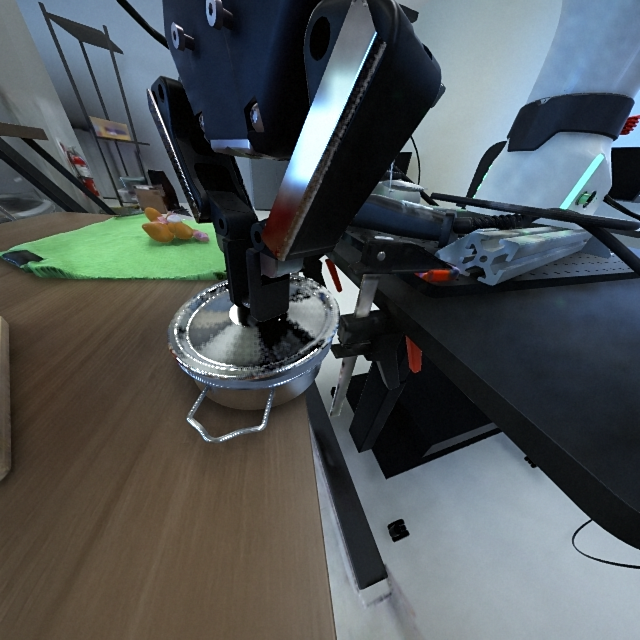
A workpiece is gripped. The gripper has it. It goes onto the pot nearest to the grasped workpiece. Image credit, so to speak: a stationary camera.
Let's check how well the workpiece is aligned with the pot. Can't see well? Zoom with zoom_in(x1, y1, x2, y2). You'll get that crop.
zoom_in(30, 200, 370, 540)
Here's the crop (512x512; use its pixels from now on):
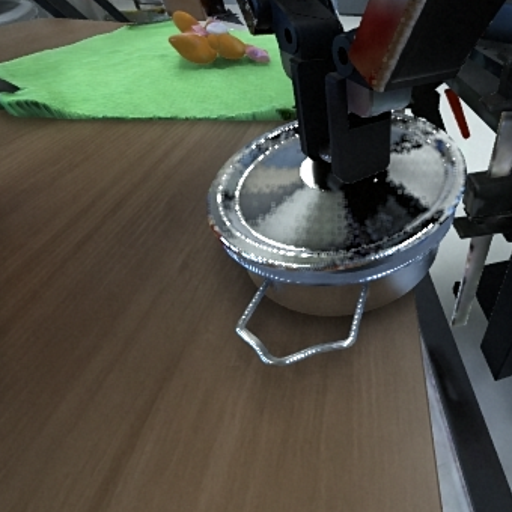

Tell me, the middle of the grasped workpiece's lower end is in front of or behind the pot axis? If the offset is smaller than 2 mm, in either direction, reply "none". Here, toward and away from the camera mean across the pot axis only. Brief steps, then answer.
Leading end at (347,172), pot at (346,190)
Gap along the axis ≈ 12.2 mm
Pushed straight on, it lands at (348,195)
Its miss has a component of 5.5 px toward the viewer
Scale that way ≈ 1.38 px/mm
Offset = 5.5 / 1.38 = 4.0 mm
Answer: in front

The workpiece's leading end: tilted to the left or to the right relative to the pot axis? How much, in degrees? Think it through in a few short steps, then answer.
Leading end at (347,172)
10 mm back along its center line: (342,152)
If it were straight, that would be at (345,151)
The difference has a component of 2.8 px to the left
At about 2.63 px/mm, that's 2.8 / 2.63 = 1.1 mm
Its top leans asin(1.1 / 10) = 6° that way, so its leading end points to the right
Answer: 6 deg right

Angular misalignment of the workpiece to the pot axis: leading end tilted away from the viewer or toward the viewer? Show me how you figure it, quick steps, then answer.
If it were straight, the workpiece would be seen about 56° from end-on
It's seen about 54° from end-on
Its top leans 56 - 54 = 2° toward the viewer, so its leading end points away from the viewer
Answer: away

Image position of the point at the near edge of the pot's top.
(352,282)

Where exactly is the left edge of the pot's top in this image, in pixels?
(217,200)

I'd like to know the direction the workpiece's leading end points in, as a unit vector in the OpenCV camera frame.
[-0.01, 0.77, 0.63]

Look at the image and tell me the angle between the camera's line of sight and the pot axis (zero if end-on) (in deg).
53
